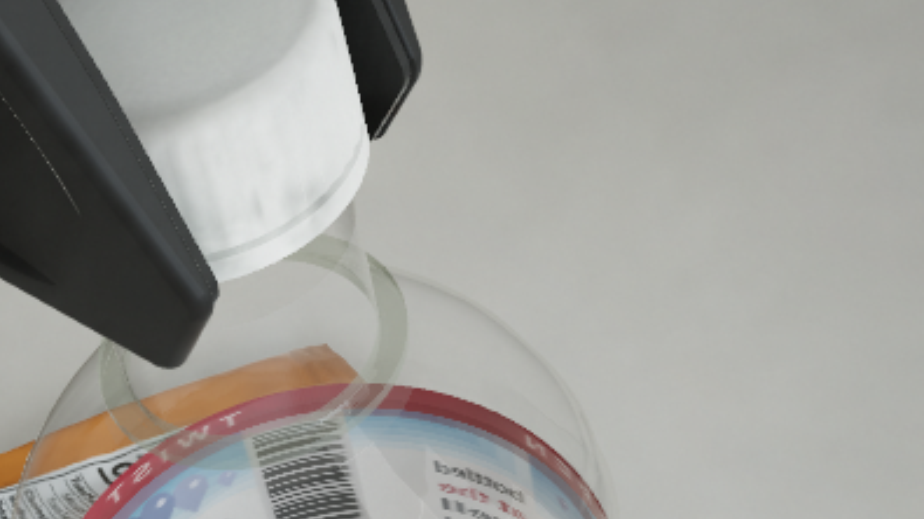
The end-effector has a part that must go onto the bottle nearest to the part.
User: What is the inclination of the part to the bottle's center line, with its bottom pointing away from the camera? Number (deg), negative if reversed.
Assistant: -2
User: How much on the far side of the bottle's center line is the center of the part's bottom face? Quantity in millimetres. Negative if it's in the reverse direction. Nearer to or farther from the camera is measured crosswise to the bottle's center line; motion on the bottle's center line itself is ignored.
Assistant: -0.5
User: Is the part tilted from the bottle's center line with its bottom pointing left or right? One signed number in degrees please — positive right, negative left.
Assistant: 1
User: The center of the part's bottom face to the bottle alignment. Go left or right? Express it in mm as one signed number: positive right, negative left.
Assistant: -0.3
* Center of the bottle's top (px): (249, 336)
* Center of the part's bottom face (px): (204, 171)
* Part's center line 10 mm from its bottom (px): (174, 78)
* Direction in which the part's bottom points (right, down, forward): [0.25, 0.68, 0.69]
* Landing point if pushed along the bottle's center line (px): (253, 339)
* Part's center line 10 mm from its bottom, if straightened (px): (176, 79)
